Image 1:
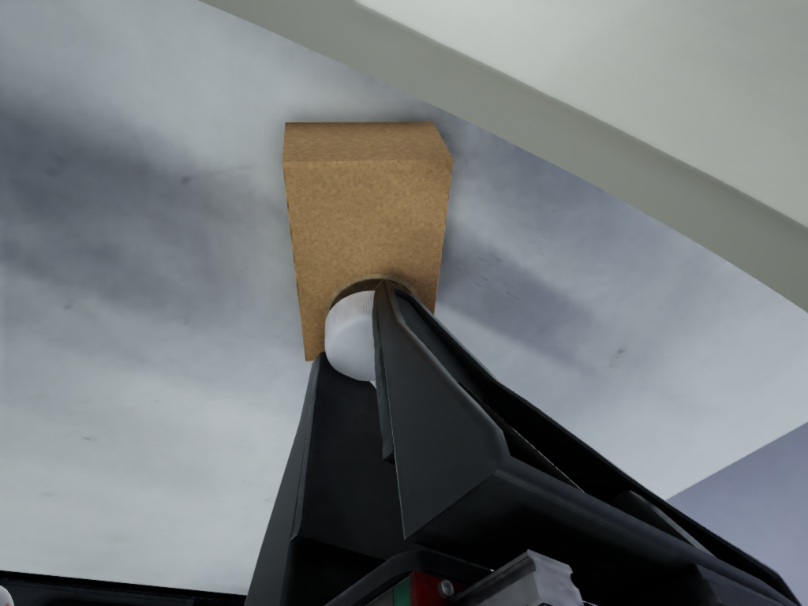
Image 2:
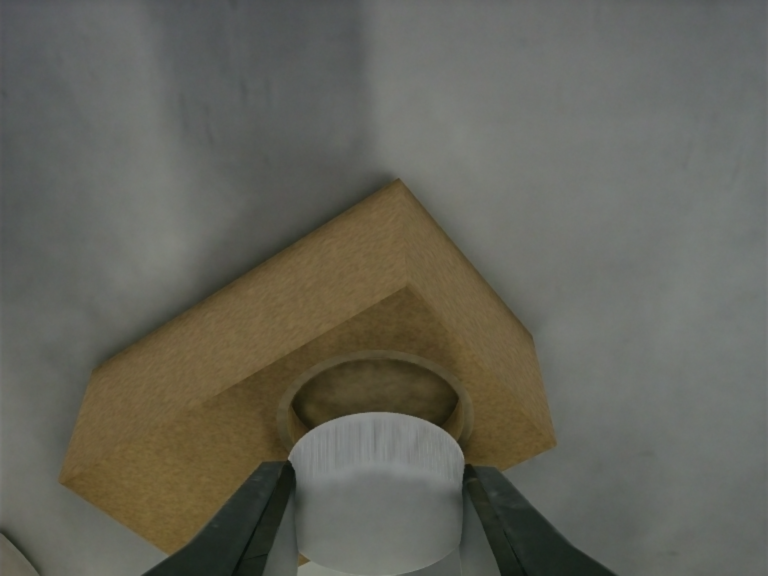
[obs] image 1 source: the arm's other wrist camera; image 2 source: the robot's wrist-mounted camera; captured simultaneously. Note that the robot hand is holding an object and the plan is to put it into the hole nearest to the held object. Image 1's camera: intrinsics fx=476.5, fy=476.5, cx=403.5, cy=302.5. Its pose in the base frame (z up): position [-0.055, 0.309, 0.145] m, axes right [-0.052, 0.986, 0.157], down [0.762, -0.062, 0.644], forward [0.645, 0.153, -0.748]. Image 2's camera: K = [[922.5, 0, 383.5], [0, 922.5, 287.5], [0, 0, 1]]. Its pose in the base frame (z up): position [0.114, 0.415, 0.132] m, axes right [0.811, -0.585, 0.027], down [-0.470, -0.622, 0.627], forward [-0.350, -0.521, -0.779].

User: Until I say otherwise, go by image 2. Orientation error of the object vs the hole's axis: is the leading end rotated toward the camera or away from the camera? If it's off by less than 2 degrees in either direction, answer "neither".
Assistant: Toward

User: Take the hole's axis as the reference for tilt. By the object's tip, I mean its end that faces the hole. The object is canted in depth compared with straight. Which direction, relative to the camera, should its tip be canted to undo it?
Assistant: Away from the camera

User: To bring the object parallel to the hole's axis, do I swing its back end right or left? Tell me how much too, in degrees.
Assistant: 0 degrees

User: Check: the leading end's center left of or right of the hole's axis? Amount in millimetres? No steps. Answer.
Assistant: Left, 0.2 mm

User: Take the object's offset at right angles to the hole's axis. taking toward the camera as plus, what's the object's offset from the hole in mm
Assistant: -2.4 mm

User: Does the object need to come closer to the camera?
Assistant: Yes.
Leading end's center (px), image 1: (370, 326)
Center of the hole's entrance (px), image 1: (373, 313)
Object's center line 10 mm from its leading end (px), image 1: (372, 348)
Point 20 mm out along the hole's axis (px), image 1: (381, 357)
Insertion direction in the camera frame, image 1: [-0.16, -0.64, 0.75]
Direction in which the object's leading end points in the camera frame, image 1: [-0.10, -0.62, 0.78]
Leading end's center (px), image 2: (375, 468)
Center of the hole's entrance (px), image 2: (375, 422)
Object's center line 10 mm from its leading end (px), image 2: (377, 523)
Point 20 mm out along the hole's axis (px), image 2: (378, 523)
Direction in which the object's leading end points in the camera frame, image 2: [-0.03, -0.68, 0.74]
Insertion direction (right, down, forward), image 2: [-0.03, -0.63, 0.78]
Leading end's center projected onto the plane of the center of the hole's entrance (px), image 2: (374, 432)
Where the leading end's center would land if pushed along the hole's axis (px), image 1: (368, 310)

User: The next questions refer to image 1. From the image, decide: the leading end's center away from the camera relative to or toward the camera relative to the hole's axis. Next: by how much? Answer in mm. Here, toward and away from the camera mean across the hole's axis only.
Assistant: Toward, 1.8 mm

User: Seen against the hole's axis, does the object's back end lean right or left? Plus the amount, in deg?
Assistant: Left, 3 degrees

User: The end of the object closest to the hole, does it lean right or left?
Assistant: It leans right.
